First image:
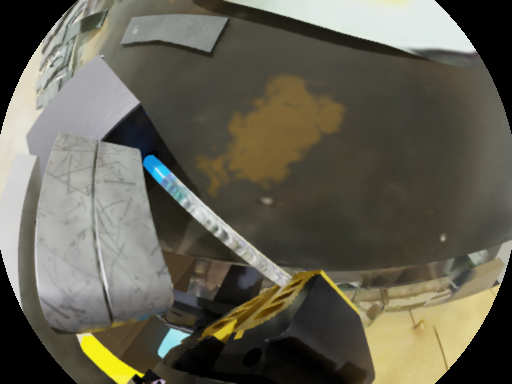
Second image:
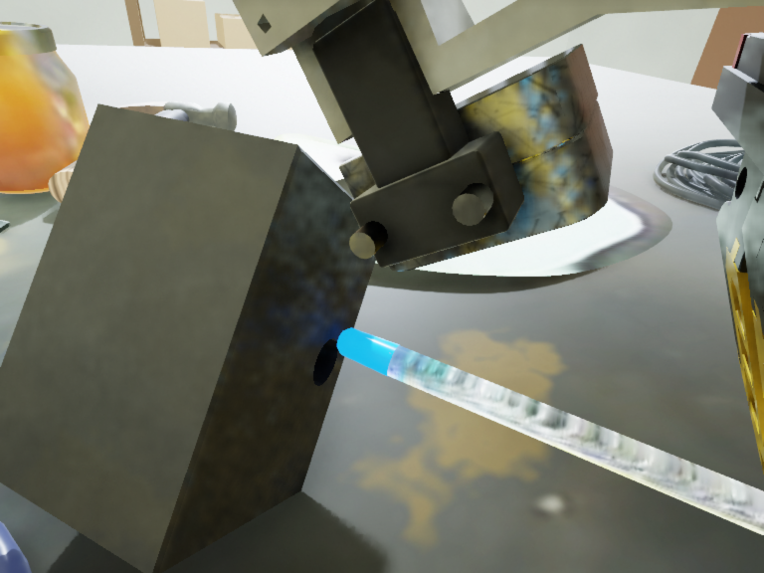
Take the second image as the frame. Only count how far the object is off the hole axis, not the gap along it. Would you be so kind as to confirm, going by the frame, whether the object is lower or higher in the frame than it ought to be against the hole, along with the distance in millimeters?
Higher, 7.0 mm
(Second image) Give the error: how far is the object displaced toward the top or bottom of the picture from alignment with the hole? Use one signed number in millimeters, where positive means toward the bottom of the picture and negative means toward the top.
-7.0 mm
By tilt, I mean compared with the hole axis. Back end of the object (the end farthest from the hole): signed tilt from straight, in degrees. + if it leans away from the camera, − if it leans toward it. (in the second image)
3°
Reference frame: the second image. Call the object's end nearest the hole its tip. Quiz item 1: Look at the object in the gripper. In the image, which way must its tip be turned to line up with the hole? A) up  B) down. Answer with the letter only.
B
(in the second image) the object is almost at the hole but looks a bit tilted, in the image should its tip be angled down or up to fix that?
its tip should be angled down.
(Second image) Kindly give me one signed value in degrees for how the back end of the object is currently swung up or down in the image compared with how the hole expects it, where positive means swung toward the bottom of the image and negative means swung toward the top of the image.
+3°
